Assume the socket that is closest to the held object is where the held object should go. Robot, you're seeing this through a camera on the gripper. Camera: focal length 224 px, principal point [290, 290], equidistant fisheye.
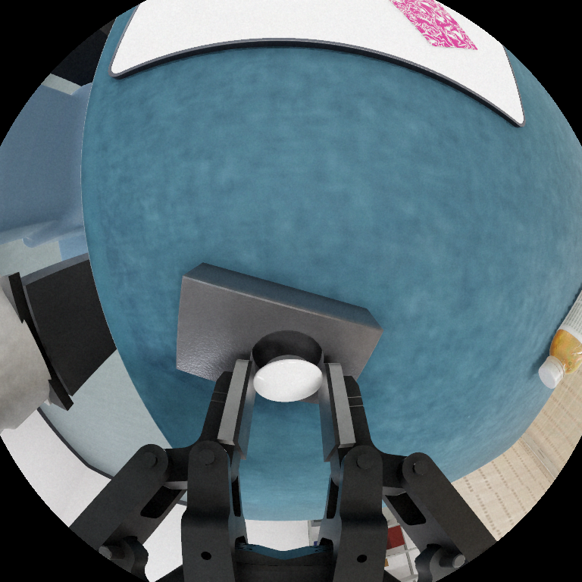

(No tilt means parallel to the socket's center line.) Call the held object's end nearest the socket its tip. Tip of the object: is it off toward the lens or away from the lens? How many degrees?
Toward the lens, 11°
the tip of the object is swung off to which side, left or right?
left
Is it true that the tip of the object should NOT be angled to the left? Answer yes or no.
yes
